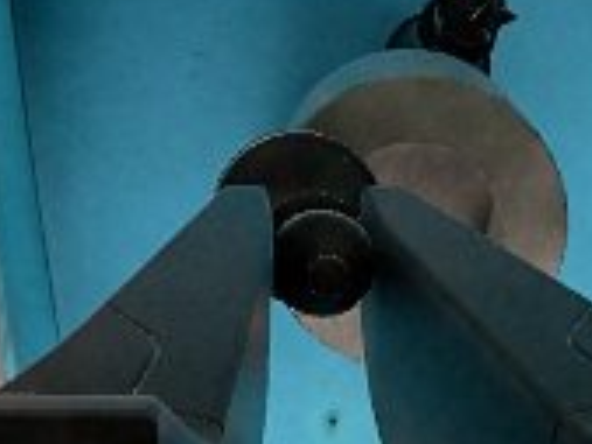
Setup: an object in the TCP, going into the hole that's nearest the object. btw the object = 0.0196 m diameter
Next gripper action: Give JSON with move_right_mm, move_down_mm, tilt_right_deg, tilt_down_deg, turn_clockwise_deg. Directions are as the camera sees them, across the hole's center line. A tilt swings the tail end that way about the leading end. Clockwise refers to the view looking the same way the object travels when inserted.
{"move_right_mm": 14.3, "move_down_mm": 2.5, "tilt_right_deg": -9, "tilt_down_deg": 4, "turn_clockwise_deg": 0}
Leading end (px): (295,210)
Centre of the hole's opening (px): (415,229)
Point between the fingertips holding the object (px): (303,237)
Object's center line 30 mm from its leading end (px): (324,268)
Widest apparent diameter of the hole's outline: 178 px
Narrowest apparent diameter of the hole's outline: 170 px
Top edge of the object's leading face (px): (295,127)
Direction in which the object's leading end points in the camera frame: [-0.03, -0.19, 0.98]
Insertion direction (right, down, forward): [0.12, -0.27, 0.96]
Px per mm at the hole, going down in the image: 8.1
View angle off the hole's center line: 16 degrees
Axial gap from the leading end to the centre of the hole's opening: 2.3 mm
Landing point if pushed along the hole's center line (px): (296,205)
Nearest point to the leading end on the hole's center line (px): (416,234)
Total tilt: 10 degrees
